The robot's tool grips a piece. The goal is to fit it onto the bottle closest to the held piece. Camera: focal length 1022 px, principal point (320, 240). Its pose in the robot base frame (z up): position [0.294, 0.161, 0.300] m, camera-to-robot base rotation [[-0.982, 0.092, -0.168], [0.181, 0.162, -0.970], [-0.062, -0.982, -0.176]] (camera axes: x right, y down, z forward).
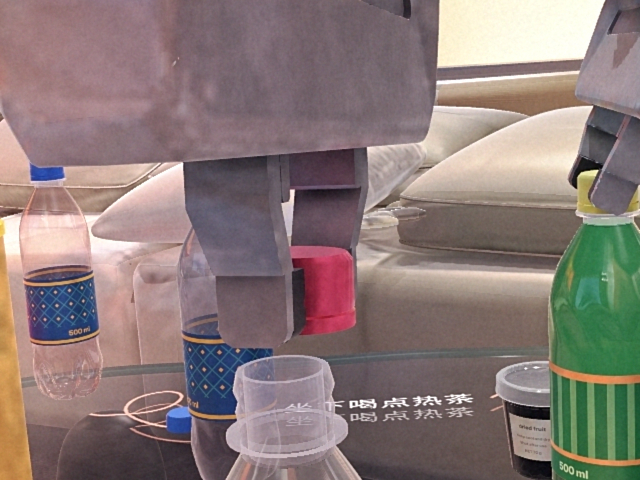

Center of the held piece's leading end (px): (297, 323)
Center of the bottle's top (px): (282, 368)
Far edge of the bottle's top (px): (281, 355)
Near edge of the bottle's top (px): (283, 383)
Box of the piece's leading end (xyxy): [239, 313, 355, 335]
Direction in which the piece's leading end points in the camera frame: [0.02, 0.99, 0.11]
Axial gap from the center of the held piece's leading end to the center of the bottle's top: 11.8 mm
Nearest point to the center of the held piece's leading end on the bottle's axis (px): (279, 325)
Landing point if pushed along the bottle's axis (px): (300, 366)
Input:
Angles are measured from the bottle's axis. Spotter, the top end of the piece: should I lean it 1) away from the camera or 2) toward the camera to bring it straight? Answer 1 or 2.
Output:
2
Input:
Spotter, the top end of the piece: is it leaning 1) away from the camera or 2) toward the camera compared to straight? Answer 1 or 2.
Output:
1
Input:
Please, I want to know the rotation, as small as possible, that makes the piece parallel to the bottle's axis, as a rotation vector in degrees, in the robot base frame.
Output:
[-3, 3, 0]
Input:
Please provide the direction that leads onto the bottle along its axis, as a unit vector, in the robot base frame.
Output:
[0.00, 0.00, -1.00]
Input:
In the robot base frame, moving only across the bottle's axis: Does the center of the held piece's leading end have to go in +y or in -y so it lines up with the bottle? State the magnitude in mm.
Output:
0.3 mm +y
